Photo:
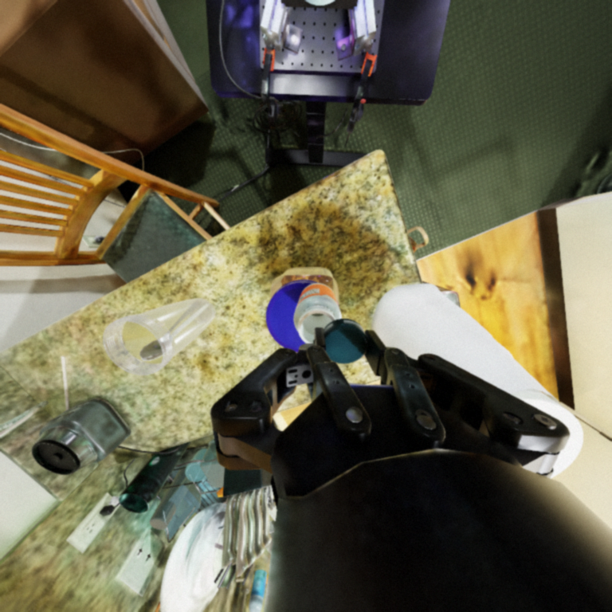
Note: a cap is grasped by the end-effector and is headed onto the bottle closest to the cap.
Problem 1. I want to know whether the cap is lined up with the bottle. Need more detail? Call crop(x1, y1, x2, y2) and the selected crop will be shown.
crop(280, 280, 420, 420)
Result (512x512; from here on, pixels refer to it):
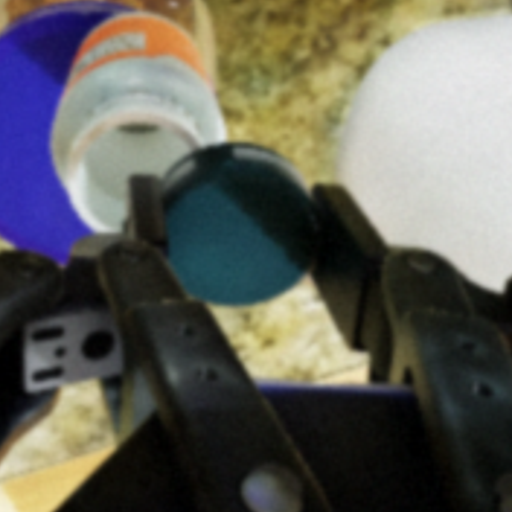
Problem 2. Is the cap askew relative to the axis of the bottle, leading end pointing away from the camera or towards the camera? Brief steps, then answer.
If it were straight, the cap would be seen about 27° from end-on
It's seen about 35° from end-on
Its back end leans 35 - 27 = 8° away from the camera, so its leading end points towards the camera
So: Towards
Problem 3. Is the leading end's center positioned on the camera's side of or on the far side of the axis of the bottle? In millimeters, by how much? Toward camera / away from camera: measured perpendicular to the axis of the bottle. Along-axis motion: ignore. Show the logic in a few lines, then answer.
Leading end at (229, 210), bottle at (138, 180)
Gap along the axis ≈ 5.1 mm
Pushed straight on, it lands at (227, 201)
Its miss has a component of 31.3 px away from the camera
Scale that way ≈ 3.62 px/mm
Offset = 31.3 / 3.62 = 8.6 mm
So: Far side, 8.6 mm
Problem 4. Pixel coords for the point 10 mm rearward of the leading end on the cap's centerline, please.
(235, 234)
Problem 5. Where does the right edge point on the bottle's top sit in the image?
(210, 171)
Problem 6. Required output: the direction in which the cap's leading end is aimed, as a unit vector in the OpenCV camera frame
[0.04, -0.42, 0.91]
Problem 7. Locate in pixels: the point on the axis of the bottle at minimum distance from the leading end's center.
(138, 189)
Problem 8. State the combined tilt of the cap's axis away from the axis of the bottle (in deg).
8°
